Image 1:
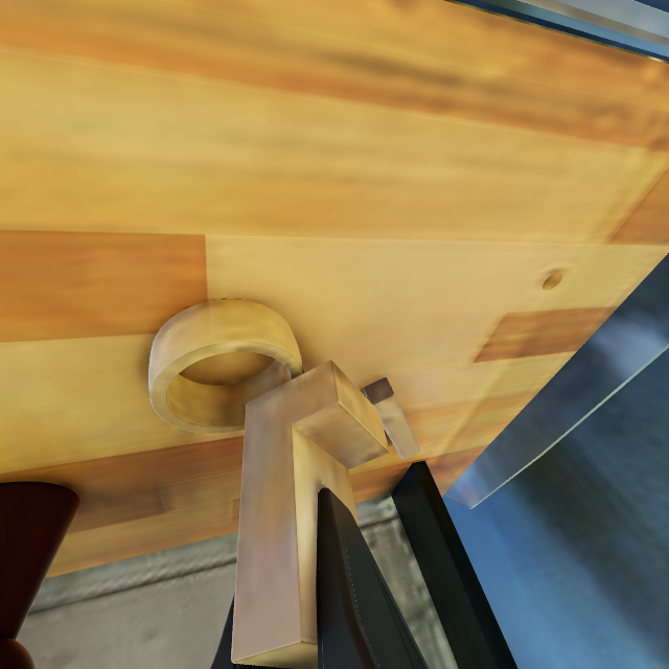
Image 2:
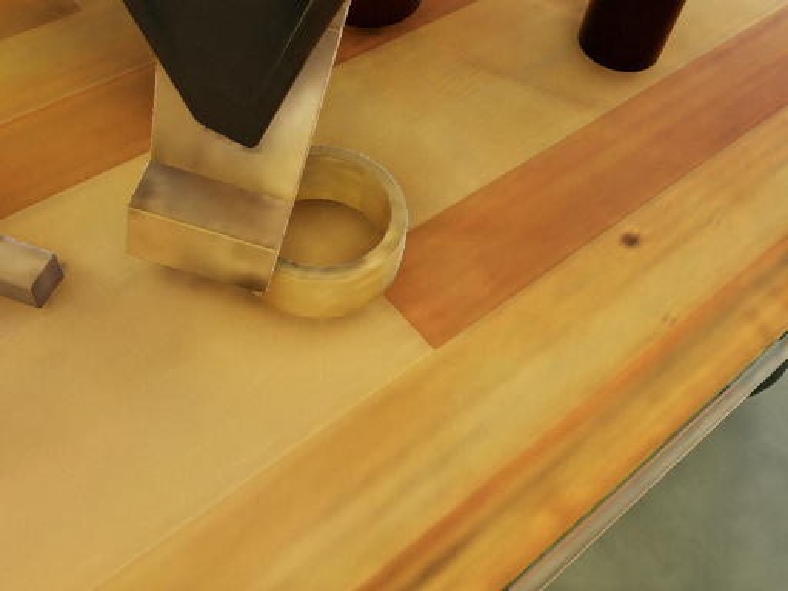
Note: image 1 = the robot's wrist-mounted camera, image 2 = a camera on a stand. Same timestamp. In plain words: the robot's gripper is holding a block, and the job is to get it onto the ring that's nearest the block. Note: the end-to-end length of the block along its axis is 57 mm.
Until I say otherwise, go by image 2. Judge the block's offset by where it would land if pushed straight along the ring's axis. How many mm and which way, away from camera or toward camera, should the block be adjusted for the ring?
8 mm away from the camera.

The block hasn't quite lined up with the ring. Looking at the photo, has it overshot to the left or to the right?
It has overshot to the left.

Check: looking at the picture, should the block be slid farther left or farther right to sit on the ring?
Farther right

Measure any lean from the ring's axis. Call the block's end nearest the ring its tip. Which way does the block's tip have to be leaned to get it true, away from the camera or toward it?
Away

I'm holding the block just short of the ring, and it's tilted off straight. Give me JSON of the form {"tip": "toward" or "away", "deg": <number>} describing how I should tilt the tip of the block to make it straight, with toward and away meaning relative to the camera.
{"tip": "away", "deg": 3}

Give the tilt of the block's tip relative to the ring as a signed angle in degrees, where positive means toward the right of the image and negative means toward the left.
-11°

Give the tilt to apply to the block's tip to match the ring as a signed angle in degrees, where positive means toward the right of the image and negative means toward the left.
+11°

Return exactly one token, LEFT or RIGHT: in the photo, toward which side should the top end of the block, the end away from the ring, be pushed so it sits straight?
LEFT
